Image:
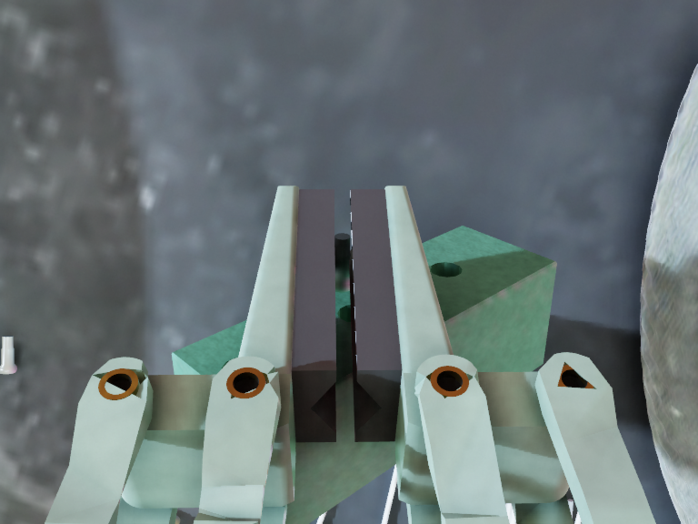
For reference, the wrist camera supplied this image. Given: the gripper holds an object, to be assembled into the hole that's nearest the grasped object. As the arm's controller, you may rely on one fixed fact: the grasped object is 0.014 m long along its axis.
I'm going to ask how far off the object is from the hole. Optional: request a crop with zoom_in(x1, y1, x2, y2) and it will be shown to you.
zoom_in(260, 220, 410, 370)
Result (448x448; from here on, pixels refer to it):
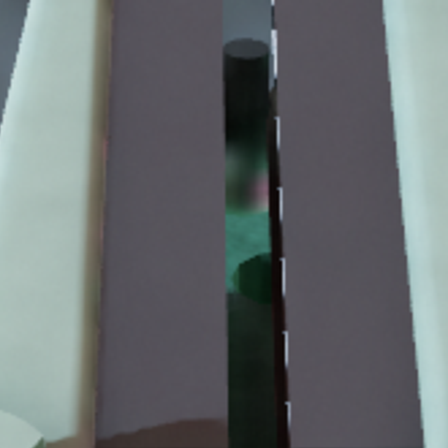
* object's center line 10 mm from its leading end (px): (245, 89)
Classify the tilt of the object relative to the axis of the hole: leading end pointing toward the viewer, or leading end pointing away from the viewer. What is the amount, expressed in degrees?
0°
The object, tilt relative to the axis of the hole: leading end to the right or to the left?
left
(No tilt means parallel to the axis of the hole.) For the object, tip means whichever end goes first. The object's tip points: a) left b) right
a
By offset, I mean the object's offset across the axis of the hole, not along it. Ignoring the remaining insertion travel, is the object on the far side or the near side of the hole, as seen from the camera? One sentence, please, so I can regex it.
It is on the far side.
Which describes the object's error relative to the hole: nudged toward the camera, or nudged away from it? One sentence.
It's nudged away from the camera.
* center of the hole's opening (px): (285, 278)
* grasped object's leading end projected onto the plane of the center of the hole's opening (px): (242, 245)
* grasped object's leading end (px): (242, 202)
